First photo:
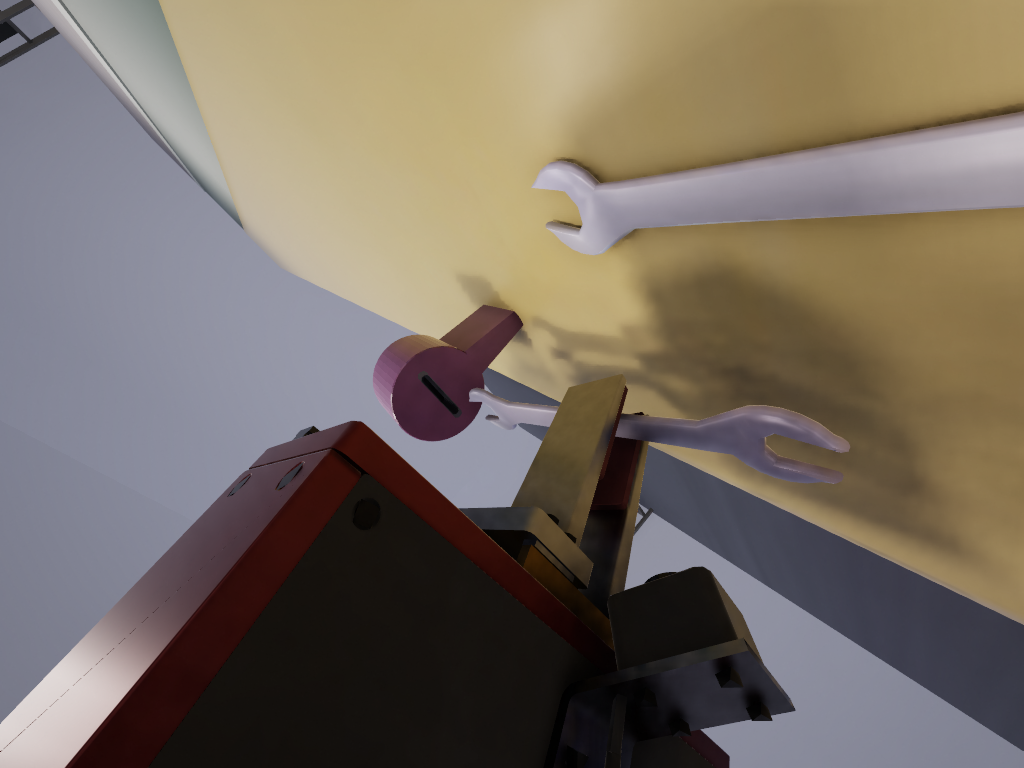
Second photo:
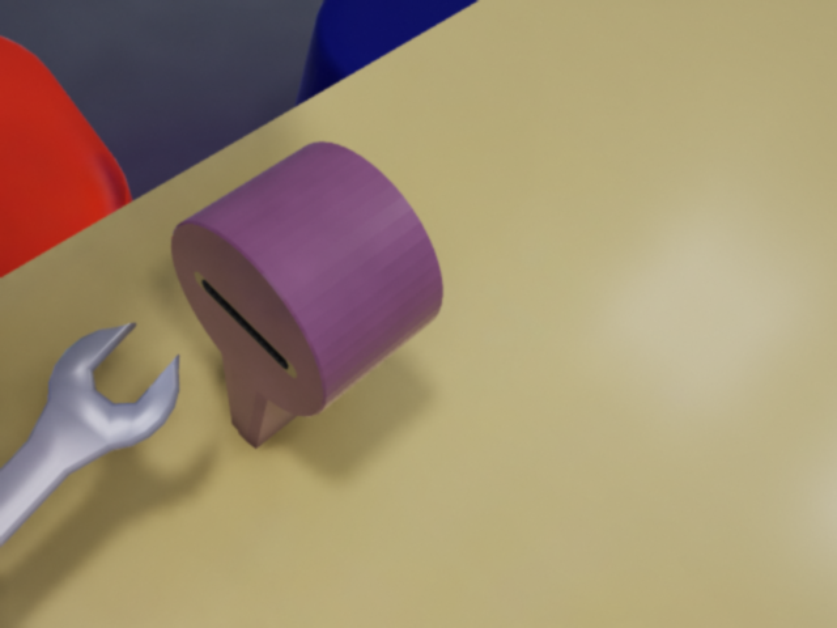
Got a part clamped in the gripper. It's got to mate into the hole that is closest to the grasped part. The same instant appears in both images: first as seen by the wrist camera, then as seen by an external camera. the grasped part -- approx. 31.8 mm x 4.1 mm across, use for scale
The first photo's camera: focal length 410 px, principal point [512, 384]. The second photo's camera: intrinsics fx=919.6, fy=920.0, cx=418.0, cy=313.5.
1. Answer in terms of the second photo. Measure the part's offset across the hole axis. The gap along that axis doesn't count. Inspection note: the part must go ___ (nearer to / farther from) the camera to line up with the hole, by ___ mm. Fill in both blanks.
Nearer to, 15.0 mm
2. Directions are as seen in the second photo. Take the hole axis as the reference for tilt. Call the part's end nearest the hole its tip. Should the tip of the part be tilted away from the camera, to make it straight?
Yes
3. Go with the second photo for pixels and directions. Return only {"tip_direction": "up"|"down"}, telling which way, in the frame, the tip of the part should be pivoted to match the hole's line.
{"tip_direction": "down"}
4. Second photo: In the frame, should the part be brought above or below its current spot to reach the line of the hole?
Below
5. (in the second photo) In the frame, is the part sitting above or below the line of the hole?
Above
